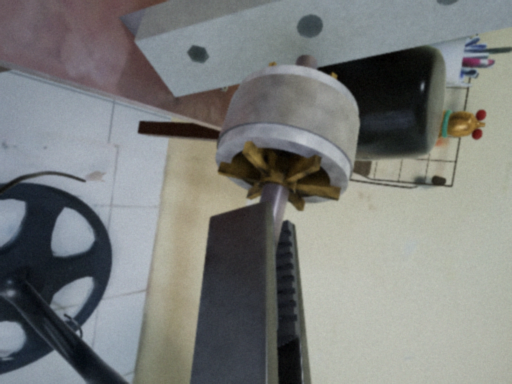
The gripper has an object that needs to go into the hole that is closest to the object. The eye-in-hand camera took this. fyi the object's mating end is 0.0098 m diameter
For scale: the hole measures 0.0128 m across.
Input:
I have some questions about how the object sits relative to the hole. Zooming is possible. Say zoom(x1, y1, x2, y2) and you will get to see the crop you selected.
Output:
zoom(190, 0, 370, 180)
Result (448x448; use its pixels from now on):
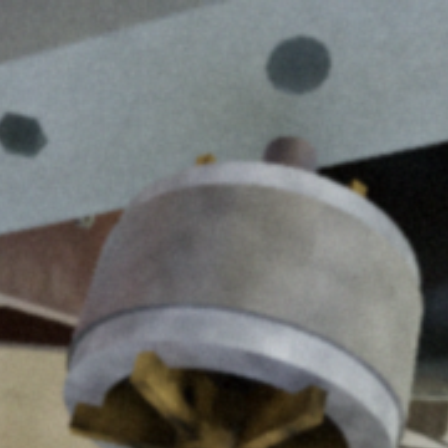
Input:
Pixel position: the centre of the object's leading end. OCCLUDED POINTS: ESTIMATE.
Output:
(290, 158)
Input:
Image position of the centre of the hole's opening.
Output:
(298, 66)
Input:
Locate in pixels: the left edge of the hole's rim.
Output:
(265, 69)
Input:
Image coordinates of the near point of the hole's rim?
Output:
(298, 35)
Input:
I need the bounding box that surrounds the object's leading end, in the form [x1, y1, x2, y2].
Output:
[263, 135, 318, 178]
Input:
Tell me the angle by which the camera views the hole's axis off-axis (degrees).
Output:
35
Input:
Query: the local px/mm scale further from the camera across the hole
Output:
4.5
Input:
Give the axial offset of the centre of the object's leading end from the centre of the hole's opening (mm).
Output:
32.3
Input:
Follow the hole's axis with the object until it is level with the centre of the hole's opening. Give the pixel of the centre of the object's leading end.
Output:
(289, 45)
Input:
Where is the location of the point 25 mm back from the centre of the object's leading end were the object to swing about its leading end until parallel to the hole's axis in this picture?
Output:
(291, 263)
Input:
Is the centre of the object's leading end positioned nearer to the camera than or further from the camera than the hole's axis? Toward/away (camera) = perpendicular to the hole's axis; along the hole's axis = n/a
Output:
Nearer
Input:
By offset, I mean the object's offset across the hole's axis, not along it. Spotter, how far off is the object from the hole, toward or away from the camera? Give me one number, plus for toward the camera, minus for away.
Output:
+4.7 mm
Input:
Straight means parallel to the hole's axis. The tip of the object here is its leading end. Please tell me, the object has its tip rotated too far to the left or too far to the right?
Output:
Too far to the right.
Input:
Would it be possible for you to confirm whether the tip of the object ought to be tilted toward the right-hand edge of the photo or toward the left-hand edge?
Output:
It ought to be tilted toward the left-hand edge.
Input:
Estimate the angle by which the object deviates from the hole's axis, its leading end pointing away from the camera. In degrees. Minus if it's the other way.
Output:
-4
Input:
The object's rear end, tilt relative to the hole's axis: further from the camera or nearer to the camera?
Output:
Further
